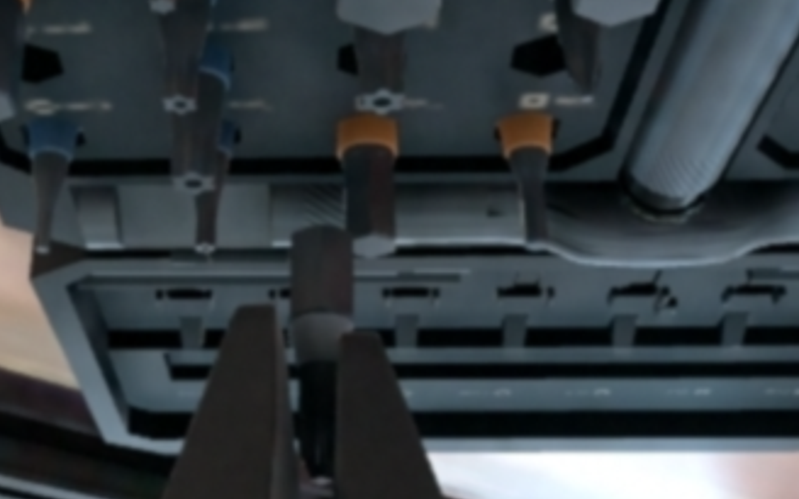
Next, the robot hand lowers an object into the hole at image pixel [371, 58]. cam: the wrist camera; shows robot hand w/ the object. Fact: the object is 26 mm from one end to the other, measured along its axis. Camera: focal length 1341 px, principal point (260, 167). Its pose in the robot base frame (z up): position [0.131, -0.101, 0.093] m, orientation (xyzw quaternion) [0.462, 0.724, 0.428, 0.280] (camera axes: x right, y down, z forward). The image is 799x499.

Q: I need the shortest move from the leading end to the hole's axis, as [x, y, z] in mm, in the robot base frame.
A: [-10.4, 0.6, 0.0]
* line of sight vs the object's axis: 65°
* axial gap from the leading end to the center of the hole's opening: 16.0 mm
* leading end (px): (322, 236)
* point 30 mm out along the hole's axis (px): (380, 330)
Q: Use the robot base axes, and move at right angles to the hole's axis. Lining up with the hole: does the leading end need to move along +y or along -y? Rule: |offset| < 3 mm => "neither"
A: neither
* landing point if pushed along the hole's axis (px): (320, 104)
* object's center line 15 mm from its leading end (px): (321, 374)
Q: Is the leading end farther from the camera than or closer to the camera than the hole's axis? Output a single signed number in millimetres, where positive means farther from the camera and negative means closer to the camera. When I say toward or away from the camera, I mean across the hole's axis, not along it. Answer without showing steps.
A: 8.8
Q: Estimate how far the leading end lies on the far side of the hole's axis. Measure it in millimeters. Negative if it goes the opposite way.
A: 8.8
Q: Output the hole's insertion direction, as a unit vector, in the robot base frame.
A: [0.00, 0.00, -1.00]
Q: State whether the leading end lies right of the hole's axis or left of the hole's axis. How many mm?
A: 5.5 mm left
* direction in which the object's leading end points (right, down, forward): [0.02, -0.88, 0.48]
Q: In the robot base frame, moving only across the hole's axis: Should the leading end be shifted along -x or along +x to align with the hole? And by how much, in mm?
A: 10.4 mm -x
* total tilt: 1°
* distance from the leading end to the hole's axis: 10.4 mm
